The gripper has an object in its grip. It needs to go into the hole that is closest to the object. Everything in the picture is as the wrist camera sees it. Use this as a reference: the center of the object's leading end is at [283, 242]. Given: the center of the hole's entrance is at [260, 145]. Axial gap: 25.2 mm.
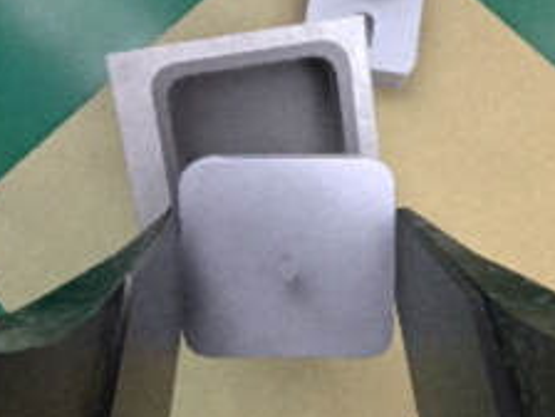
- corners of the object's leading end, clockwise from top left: [189, 155], [378, 153], [377, 328], [193, 328]
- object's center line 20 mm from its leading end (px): [286, 259]
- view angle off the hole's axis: 8 deg
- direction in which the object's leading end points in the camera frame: [0.04, -0.08, 1.00]
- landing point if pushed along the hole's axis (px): [278, 219]
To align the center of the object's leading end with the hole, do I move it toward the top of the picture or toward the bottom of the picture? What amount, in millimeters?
25 mm up
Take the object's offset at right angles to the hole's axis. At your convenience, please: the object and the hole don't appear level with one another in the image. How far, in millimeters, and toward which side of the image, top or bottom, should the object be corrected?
Toward the top, 25 mm
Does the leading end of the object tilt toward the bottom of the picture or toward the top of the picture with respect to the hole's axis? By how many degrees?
6 deg down
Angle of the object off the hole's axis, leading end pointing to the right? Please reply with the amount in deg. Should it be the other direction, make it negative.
+2
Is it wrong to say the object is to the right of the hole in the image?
No
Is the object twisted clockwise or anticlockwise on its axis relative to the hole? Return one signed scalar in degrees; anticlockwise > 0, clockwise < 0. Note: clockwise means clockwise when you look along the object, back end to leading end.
-8
